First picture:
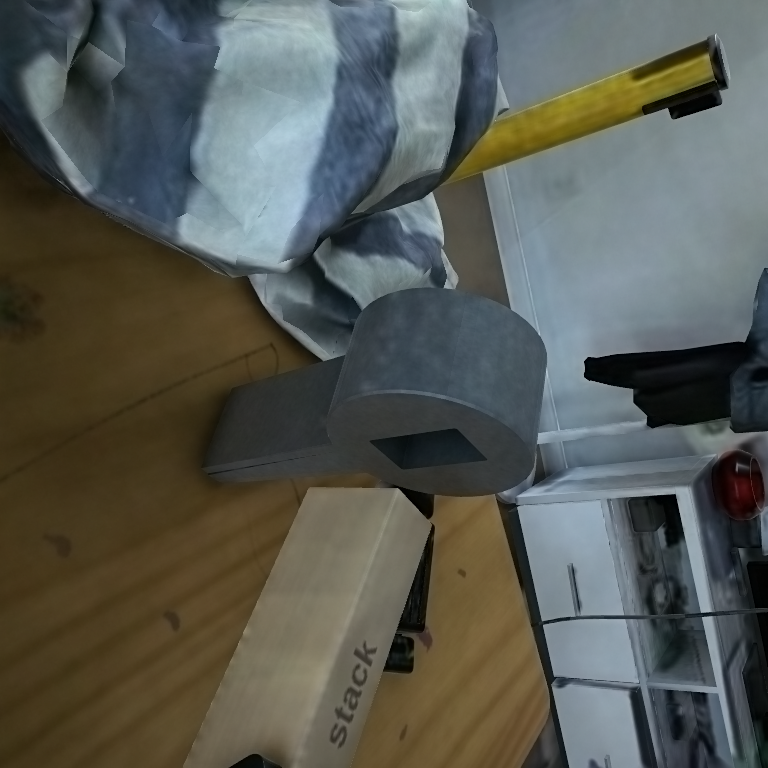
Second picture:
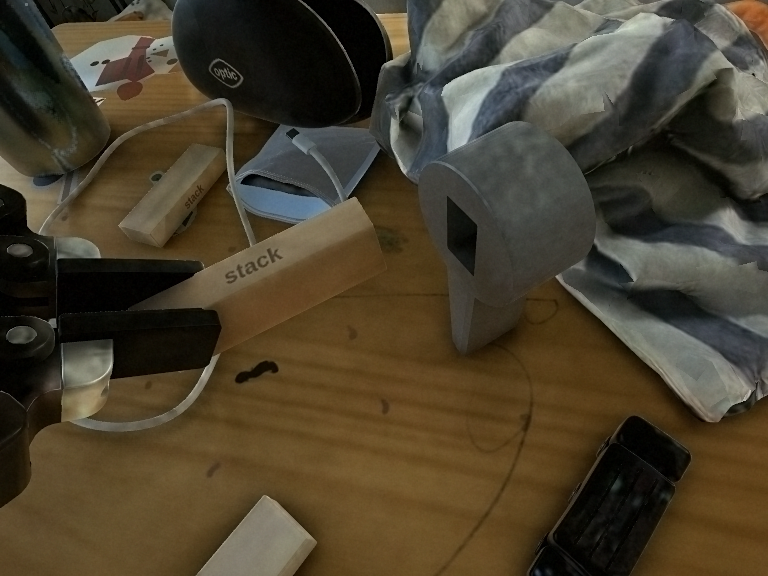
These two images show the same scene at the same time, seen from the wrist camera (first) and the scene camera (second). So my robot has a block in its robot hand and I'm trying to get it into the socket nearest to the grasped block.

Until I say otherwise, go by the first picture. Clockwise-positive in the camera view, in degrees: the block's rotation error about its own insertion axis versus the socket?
1.7°
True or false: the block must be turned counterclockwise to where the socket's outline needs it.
True
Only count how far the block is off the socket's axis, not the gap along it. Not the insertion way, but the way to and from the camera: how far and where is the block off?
13.9 mm too close to the camera
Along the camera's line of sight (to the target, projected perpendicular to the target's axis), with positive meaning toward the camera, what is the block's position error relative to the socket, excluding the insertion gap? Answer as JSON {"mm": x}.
{"mm": 13.9}
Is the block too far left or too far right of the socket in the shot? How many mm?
Left, 9.8 mm
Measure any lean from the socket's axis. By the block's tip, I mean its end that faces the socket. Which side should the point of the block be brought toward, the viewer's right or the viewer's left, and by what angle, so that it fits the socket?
The viewer's left, 7.1°
